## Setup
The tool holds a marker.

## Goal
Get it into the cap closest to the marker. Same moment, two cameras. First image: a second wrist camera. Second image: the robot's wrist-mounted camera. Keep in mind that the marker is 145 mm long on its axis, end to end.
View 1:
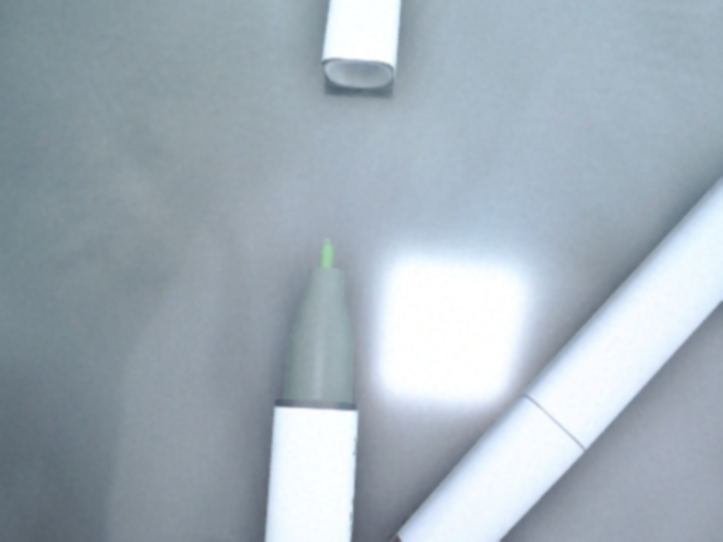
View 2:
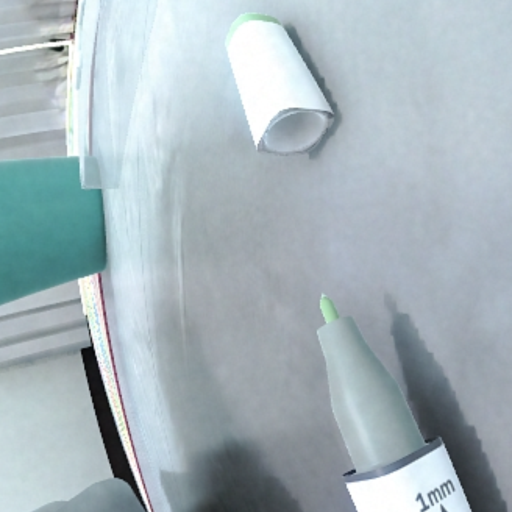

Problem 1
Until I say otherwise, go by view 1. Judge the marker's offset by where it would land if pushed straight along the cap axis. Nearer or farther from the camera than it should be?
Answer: nearer
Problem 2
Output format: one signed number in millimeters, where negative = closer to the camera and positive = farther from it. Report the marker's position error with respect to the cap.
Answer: -6.3
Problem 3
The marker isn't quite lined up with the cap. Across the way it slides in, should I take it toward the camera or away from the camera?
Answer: away
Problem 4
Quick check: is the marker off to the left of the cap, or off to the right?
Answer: It's off to the left.
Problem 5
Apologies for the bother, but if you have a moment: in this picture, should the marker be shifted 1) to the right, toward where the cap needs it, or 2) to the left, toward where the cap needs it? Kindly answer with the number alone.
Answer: 1
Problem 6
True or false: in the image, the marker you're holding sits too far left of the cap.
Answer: True
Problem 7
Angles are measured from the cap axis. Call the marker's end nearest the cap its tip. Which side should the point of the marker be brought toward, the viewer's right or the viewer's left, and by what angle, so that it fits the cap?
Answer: The viewer's right, 2°
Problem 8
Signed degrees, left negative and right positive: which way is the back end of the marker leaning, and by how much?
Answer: +2°
